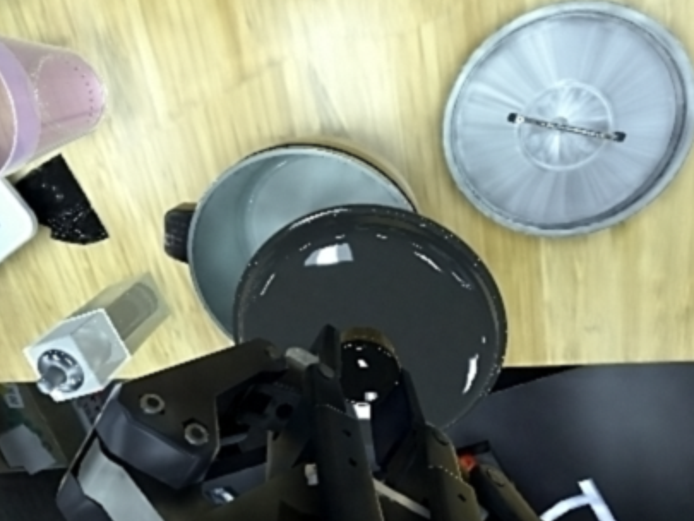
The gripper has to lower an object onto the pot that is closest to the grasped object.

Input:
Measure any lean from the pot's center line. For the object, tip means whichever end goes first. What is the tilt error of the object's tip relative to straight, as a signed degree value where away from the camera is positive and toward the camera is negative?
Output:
+2.8°
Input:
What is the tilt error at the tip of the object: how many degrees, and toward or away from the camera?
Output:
2.8° away from the camera
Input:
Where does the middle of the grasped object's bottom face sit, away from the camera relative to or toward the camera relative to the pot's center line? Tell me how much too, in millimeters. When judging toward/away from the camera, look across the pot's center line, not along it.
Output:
Away, 8 mm
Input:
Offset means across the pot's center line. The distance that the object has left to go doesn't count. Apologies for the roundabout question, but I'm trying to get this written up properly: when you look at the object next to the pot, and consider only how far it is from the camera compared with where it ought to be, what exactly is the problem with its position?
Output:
It's too far from the camera
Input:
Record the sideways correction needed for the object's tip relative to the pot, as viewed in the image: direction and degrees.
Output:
Right, 2.7°
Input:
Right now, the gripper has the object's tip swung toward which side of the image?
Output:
Left
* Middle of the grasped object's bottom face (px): [364, 333]
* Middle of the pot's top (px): [303, 271]
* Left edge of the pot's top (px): [187, 233]
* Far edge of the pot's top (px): [276, 368]
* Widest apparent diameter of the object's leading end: 275 px
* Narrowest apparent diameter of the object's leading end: 239 px
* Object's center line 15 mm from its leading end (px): [363, 354]
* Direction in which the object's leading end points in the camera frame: [0.13, -0.27, 0.95]
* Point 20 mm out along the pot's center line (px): [293, 291]
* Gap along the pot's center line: 22 mm
